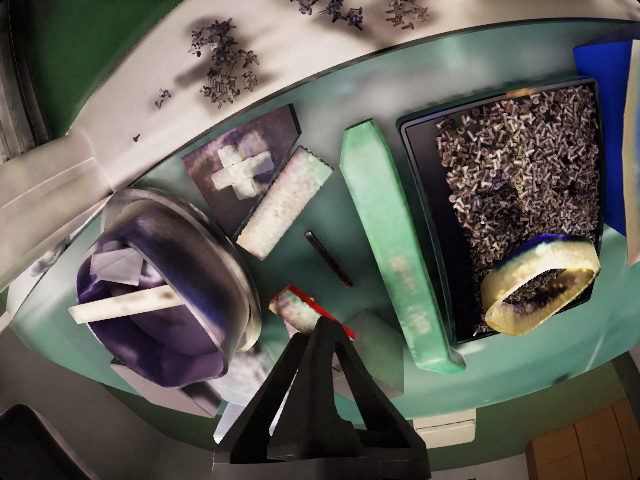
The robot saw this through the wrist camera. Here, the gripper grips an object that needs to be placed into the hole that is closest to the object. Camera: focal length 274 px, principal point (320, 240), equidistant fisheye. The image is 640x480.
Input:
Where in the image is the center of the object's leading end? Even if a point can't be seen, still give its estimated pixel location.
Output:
(343, 344)
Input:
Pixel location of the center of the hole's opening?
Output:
(342, 366)
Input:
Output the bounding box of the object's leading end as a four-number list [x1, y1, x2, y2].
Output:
[331, 333, 355, 355]
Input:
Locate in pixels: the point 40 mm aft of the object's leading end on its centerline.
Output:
(289, 303)
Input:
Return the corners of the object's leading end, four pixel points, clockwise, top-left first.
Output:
(332, 347), (355, 333), (355, 341), (331, 355)
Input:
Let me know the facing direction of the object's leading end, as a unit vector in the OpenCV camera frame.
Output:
[0.73, 0.65, 0.21]
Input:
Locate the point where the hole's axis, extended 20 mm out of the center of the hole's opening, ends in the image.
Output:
(316, 350)
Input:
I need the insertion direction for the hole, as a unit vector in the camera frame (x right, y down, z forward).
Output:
[0.75, 0.63, 0.21]
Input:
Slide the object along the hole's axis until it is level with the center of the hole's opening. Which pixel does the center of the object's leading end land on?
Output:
(356, 353)
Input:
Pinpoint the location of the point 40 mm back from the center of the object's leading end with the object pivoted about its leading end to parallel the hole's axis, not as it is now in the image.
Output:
(287, 305)
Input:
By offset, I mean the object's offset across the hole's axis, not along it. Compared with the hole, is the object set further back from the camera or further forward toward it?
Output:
Further forward
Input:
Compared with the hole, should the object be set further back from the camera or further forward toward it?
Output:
Further back
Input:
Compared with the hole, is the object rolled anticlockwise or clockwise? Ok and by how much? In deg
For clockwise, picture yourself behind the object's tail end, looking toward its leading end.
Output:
anticlockwise, 3°
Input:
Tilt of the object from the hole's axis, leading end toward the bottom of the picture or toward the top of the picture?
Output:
down
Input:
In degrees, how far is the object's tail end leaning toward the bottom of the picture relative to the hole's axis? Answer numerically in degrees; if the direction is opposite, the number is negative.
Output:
-2
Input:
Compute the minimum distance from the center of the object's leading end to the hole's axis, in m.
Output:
0.0122 m
